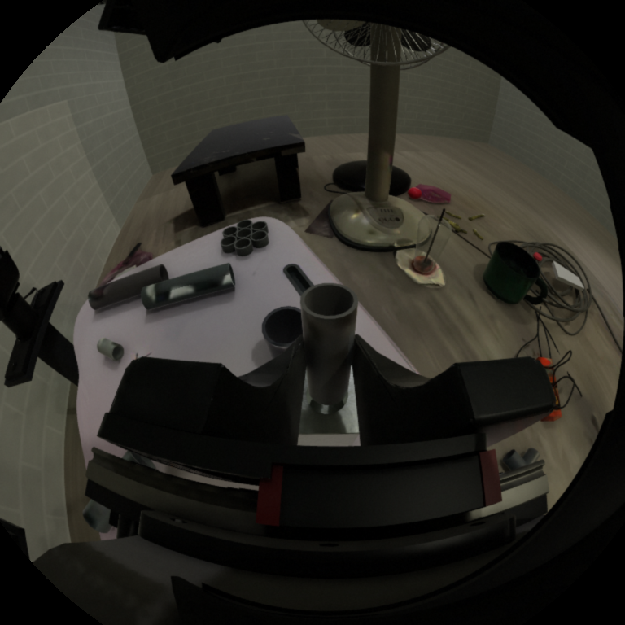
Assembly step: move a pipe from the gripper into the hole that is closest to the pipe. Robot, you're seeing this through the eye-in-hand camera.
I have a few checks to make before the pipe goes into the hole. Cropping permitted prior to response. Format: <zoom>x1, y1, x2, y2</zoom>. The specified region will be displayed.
<zoom>220, 260, 420, 460</zoom>
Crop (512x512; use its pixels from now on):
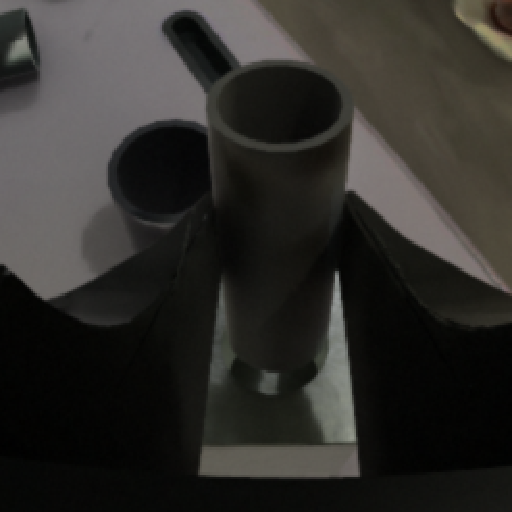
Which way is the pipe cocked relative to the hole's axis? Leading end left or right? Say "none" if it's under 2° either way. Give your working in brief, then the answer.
Leading end at (277, 328)
50 mm back along its center line: (279, 199)
If it were straight, that would be at (279, 238)
The difference has a component of 1.6 px left
At about 4.93 px/mm, that's 1.6 / 4.93 = 0.3 mm
Its tail end leans asin(0.3 / 50) = 0° that way
So: none
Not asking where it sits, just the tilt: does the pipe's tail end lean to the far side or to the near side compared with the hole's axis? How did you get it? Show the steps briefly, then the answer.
If it were straight, the pipe would be seen about 21° from end-on
It's seen about 32° from end-on
Its tail end leans 32 - 21 = 11° to the far side, so its leading end points to the near side
So: Far side
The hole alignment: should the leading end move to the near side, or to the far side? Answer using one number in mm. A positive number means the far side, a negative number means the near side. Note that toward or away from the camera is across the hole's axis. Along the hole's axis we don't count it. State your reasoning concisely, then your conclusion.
Leading end at (277, 328), hole at (274, 343)
Gap along the axis ≈ 7.5 mm
Pushed straight in, it lands at (277, 338)
Its miss has a component of 5.3 px to the far side
Scale that way ≈ 3.39 px/mm
Offset = 5.3 / 3.39 = 1.6 mm
So: -1.6
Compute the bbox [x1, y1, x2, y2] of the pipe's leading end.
[226, 287, 327, 372]
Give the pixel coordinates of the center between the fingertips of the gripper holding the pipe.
(279, 185)
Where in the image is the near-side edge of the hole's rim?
(273, 395)
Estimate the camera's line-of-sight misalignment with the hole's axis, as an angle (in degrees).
20
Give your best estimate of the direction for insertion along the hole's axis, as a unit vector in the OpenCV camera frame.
[0.04, 0.61, 0.79]
